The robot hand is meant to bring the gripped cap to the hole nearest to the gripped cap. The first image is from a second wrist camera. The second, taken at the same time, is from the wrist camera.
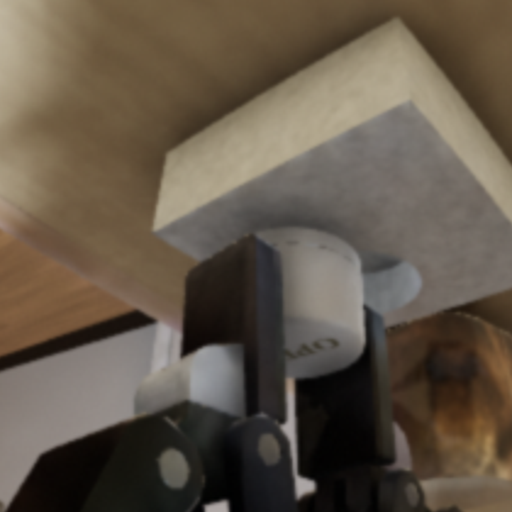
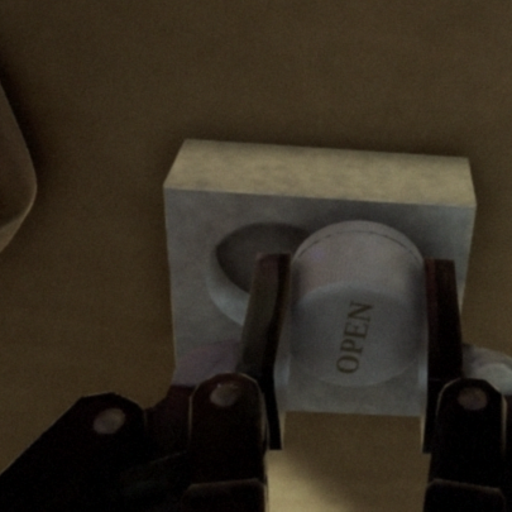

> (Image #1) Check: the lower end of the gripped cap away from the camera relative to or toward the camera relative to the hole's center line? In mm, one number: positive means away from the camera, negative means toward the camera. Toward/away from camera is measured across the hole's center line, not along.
-13.1
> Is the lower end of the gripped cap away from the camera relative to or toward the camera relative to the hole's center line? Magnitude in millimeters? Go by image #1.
toward, 13.1 mm
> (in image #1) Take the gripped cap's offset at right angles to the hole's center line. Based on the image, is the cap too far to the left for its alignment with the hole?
Yes
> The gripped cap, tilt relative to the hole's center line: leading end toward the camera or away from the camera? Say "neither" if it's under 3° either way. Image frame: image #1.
neither
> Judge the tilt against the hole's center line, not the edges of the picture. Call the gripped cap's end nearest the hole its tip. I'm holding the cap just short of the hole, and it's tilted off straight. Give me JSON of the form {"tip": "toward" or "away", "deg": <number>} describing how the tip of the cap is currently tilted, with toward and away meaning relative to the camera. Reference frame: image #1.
{"tip": "away", "deg": 2}
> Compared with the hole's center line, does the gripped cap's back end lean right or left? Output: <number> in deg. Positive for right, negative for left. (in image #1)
3
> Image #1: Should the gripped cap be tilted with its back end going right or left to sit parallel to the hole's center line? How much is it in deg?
left, 3°
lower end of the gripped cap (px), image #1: [290, 268]
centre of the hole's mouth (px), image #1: [356, 286]
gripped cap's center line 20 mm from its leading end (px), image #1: [292, 348]
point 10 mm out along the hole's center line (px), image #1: [357, 323]
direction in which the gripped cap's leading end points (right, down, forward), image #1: [0.00, -0.85, 0.52]
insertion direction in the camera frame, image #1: [0.05, -0.87, 0.49]
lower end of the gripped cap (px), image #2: [358, 275]
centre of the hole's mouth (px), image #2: [273, 279]
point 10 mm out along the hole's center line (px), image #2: [268, 305]
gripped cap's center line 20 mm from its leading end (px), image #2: [354, 334]
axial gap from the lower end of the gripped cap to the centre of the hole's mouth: 2.9 mm
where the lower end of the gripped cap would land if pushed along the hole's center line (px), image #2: [358, 268]
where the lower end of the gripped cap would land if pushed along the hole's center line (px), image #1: [291, 257]
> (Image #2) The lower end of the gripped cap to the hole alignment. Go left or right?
left
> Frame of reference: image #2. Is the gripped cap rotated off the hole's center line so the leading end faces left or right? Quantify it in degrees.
0°
